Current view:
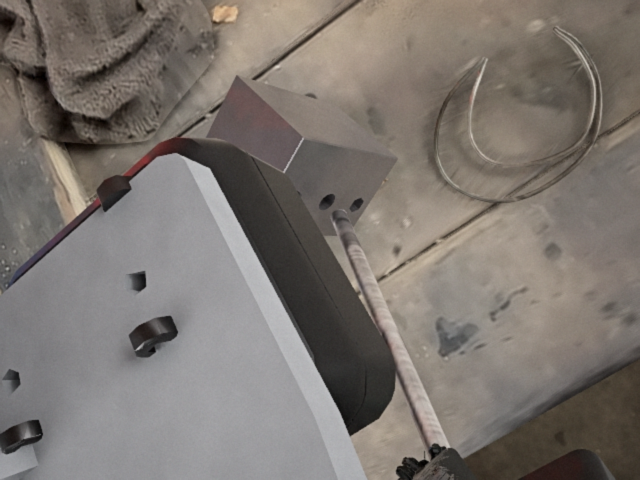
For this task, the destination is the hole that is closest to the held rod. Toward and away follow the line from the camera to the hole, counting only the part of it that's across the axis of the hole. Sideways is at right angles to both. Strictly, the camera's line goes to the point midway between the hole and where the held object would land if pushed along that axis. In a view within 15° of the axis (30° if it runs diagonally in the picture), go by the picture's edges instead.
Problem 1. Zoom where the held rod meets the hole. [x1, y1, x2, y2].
[280, 170, 380, 270]
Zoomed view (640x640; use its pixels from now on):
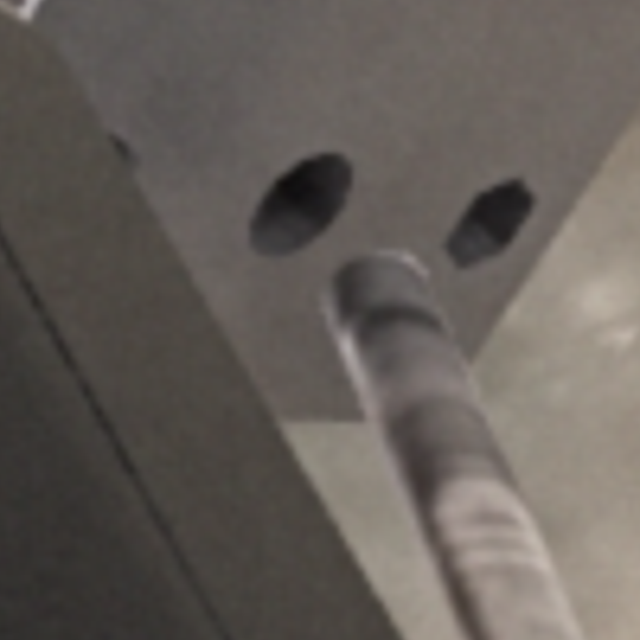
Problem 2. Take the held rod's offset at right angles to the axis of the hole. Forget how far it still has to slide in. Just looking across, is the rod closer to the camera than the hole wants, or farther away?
farther away
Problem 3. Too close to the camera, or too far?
Too far.
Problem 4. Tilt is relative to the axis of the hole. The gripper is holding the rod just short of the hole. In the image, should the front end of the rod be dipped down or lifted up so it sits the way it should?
down
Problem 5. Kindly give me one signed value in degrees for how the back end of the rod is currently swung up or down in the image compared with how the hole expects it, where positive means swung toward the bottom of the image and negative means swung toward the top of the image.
+15°
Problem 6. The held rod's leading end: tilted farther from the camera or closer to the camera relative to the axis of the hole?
farther
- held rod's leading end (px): (374, 292)
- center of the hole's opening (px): (301, 205)
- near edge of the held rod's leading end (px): (348, 261)
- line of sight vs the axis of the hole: 58°
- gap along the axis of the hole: 6.6 mm
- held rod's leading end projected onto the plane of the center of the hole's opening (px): (310, 229)
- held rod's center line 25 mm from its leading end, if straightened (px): (629, 547)
